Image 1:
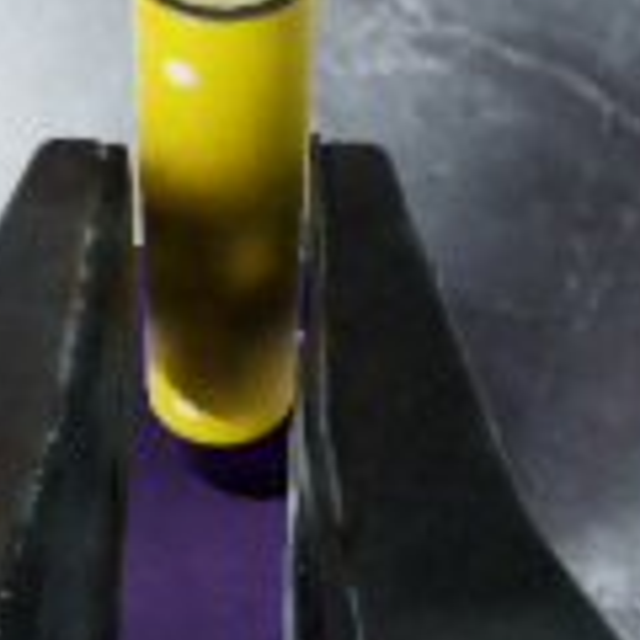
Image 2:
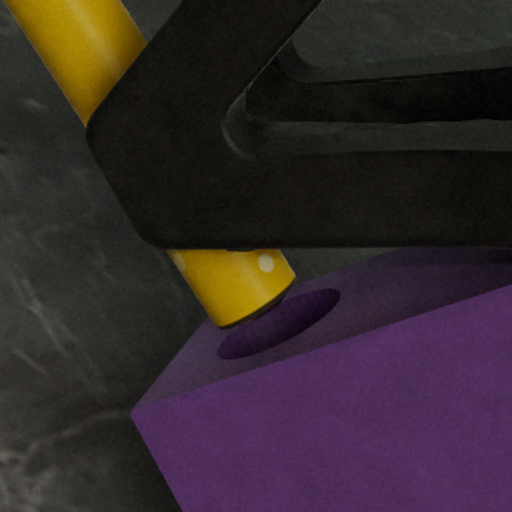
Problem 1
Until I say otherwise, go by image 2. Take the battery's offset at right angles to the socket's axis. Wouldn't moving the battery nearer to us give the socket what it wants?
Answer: No
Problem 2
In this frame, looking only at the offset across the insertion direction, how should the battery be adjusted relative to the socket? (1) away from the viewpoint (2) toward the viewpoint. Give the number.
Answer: 1
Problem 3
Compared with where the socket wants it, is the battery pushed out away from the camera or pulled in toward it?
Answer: Pulled in
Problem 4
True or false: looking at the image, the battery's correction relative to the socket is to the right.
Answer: True
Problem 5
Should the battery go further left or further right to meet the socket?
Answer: right
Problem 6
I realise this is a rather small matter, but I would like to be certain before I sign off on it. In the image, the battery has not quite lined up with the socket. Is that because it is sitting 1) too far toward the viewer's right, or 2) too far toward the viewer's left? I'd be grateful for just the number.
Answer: 2
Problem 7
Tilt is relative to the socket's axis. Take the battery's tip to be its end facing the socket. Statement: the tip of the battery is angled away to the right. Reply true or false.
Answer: true
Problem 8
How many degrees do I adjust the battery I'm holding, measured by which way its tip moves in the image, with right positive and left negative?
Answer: -6°
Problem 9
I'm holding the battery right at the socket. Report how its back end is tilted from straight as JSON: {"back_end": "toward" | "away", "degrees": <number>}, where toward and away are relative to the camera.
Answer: {"back_end": "away", "degrees": 3}
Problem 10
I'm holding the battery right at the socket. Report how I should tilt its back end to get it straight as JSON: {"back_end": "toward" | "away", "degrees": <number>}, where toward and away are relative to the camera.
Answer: {"back_end": "toward", "degrees": 3}
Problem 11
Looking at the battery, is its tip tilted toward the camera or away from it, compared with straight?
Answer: toward
